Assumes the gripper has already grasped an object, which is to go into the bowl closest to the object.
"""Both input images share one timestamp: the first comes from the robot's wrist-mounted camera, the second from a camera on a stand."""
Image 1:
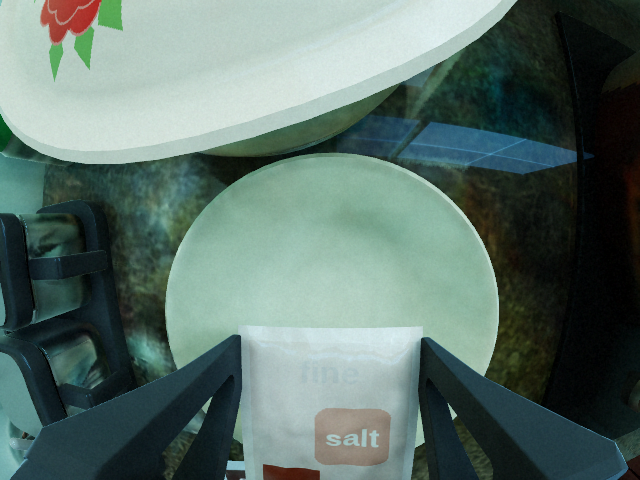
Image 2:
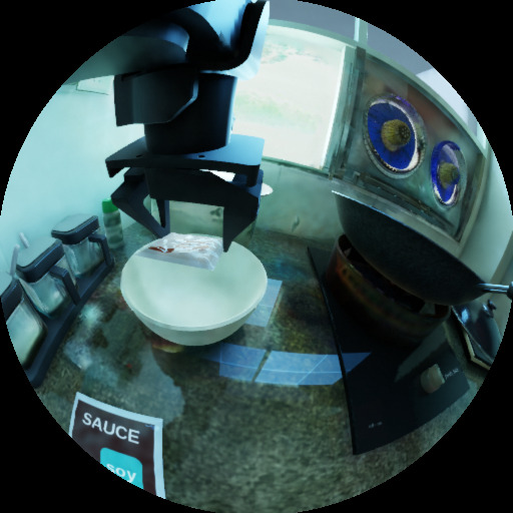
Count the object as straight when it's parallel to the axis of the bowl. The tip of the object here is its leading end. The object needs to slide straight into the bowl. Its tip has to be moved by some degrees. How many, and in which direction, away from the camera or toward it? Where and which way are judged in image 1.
11 degrees, toward the camera.

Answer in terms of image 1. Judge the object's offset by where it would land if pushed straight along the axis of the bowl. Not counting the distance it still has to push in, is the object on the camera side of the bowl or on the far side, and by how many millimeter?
On the far side, 19.6 mm.

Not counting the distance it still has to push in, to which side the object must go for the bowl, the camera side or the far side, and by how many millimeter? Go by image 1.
To the camera side, 19.6 mm.

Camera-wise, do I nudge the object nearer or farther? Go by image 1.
nearer

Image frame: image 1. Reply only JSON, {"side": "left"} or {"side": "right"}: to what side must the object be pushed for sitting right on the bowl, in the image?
{"side": "left"}

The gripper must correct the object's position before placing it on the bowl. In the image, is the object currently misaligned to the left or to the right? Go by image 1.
To the right
